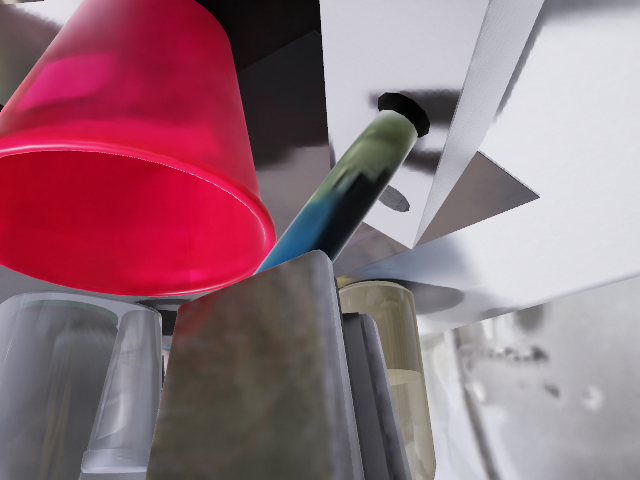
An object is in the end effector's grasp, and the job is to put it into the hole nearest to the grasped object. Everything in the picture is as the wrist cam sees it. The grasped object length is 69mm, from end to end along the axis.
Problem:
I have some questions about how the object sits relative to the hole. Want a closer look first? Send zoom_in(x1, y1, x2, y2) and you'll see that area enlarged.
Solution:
zoom_in(250, 30, 520, 300)
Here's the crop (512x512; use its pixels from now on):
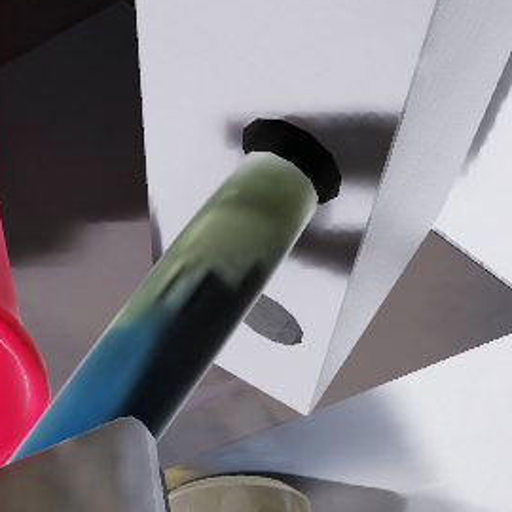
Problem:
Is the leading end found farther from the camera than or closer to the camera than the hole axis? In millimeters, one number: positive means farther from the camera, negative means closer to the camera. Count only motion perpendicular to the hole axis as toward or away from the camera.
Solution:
-5
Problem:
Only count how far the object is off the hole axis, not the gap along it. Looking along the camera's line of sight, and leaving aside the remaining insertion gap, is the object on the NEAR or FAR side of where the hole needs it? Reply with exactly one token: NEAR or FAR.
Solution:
NEAR
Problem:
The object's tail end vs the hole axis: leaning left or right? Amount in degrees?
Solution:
0°
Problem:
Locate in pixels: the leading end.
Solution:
x=278, y=184
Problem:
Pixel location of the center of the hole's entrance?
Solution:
x=290, y=162
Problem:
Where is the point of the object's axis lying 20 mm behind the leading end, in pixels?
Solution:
x=176, y=323
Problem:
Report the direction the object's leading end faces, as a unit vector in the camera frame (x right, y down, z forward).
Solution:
[0.56, -0.77, 0.31]
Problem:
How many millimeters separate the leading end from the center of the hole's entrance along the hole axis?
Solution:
7 mm
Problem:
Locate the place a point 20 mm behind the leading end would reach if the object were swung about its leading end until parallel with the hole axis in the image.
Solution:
x=175, y=324
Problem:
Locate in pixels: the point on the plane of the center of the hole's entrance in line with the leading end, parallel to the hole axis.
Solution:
x=310, y=141
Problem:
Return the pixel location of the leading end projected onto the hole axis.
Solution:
x=260, y=203
